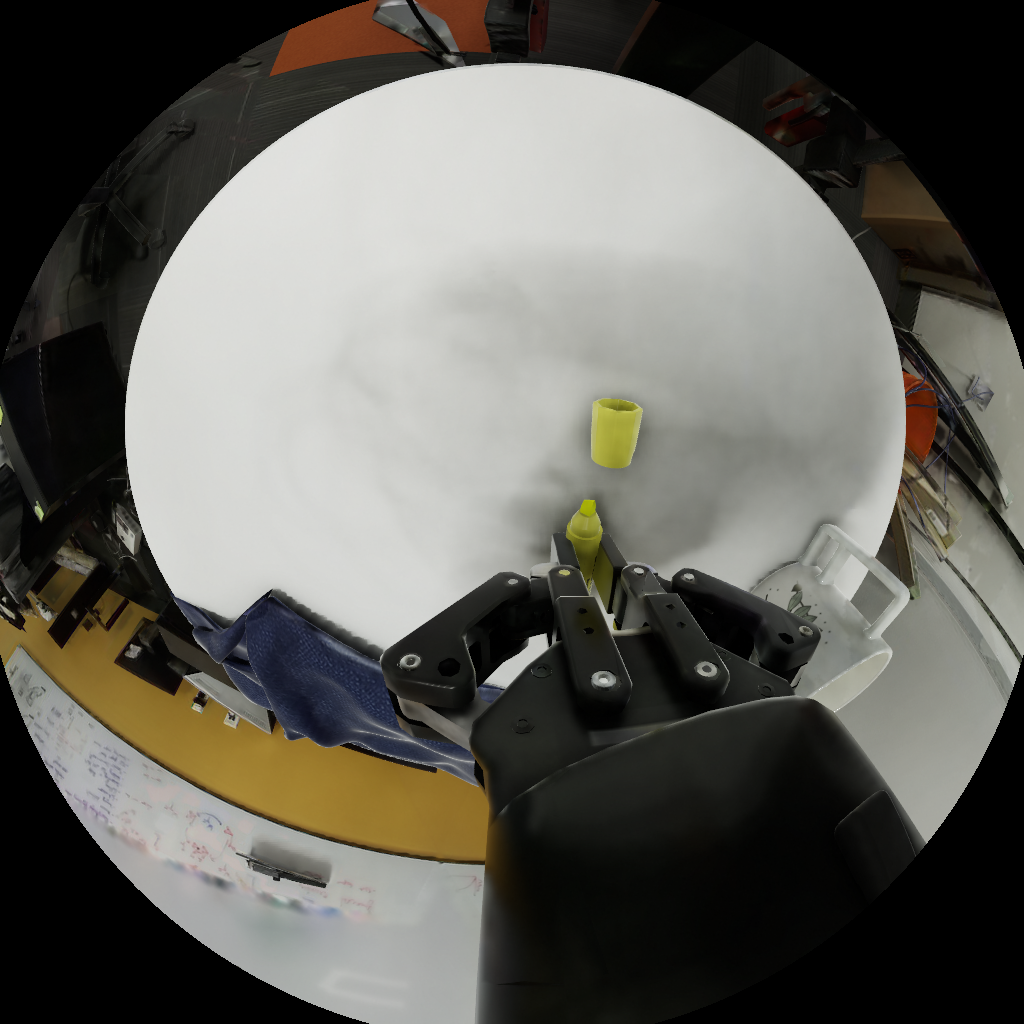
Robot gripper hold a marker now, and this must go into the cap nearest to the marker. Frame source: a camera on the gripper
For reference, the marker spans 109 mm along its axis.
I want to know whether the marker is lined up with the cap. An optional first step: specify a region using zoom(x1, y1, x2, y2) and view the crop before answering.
zoom(520, 430, 690, 600)
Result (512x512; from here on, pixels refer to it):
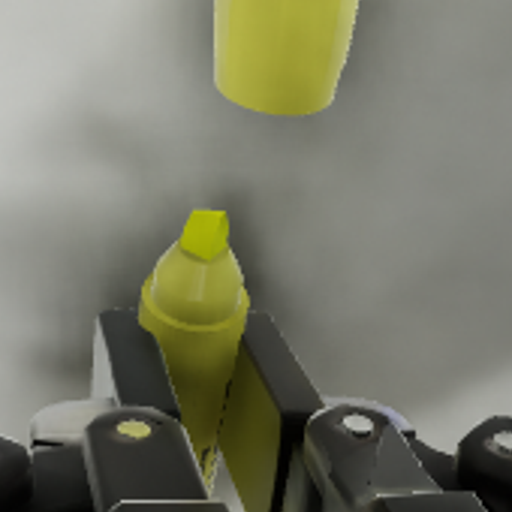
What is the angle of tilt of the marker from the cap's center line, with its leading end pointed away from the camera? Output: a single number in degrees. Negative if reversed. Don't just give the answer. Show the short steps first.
Leading end at (212, 207)
30 mm back along its center line: (186, 367)
If it were straight, that would be at (188, 374)
The difference has a component of 6.5 px farther from the camera
At about 4.14 px/mm, that's 6.5 / 4.14 = 1.6 mm
Its rear end leans asin(1.6 / 30) = 3° that way, so its leading end points closer to the camera
=> -3
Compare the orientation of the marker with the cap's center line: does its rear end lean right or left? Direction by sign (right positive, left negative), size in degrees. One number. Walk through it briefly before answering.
Leading end at (212, 207)
30 mm back along its center line: (186, 367)
If it were straight, that would be at (188, 374)
The difference has a component of 2.4 px left
At about 6.47 px/mm, that's 2.4 / 6.47 = 0.4 mm
Its rear end leans asin(0.4 / 30) = 1° that way, so its leading end points right
=> -1
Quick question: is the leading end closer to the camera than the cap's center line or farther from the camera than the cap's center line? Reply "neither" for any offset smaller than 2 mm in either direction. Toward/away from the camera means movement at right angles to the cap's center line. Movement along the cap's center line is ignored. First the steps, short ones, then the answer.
Leading end at (212, 207), cap at (273, 89)
Gap along the axis ≈ 16.3 mm
Pushed straight in, it lands at (226, 101)
Its miss has a component of 19.2 px closer to the camera
Scale that way ≈ 3.17 px/mm
Offset = 19.2 / 3.17 = 6.1 mm
=> closer
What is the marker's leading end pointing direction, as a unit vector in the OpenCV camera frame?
[0.00, -0.80, -0.60]
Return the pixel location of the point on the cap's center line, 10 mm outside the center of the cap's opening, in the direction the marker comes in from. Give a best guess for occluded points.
(264, 154)
